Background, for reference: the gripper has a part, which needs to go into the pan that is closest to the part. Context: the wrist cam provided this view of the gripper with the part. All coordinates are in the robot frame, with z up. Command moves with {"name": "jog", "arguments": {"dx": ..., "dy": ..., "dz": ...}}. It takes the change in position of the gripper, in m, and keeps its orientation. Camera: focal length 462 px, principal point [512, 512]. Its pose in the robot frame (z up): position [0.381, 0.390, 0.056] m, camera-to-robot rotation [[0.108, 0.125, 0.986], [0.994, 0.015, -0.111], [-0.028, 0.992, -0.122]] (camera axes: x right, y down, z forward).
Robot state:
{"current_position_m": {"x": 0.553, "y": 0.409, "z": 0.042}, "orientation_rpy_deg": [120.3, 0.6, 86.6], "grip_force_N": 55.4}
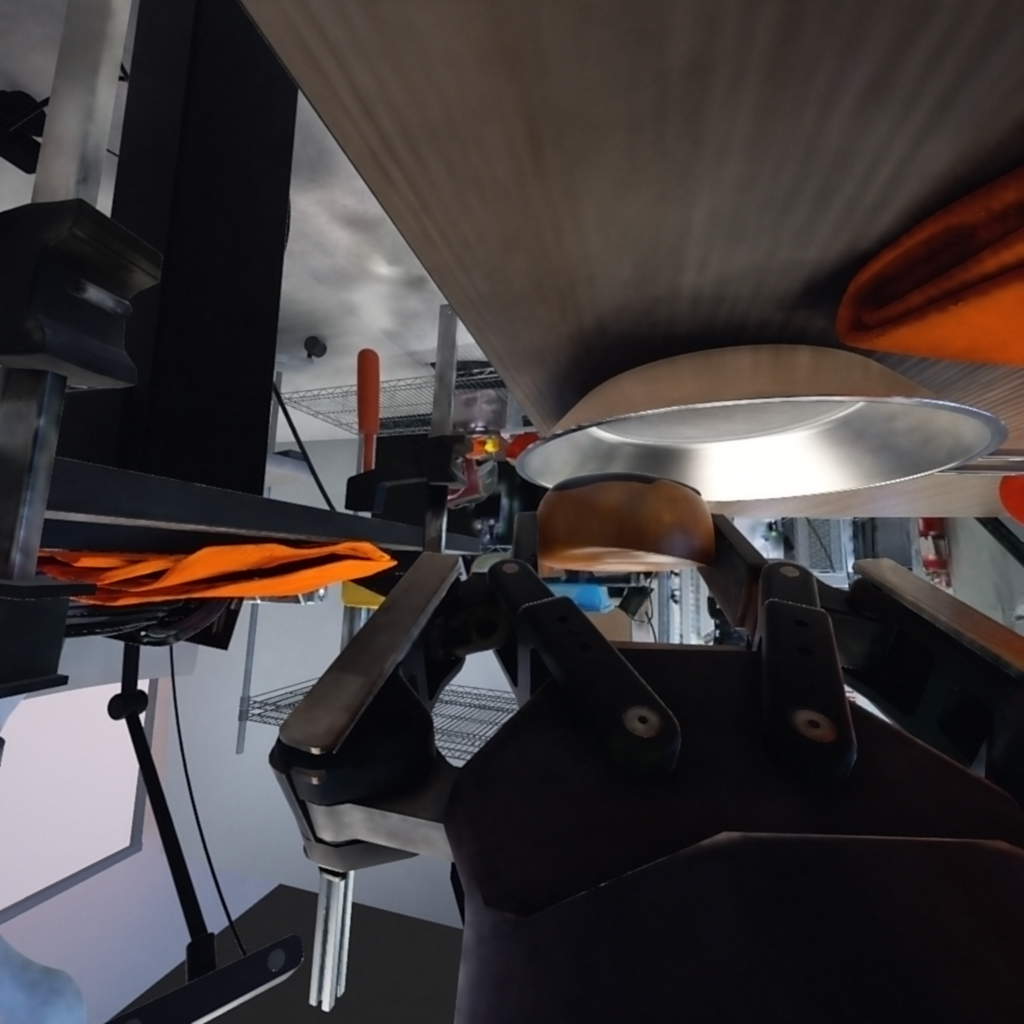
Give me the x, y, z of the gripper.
{"x": 0.553, "y": 0.409, "z": 0.042}
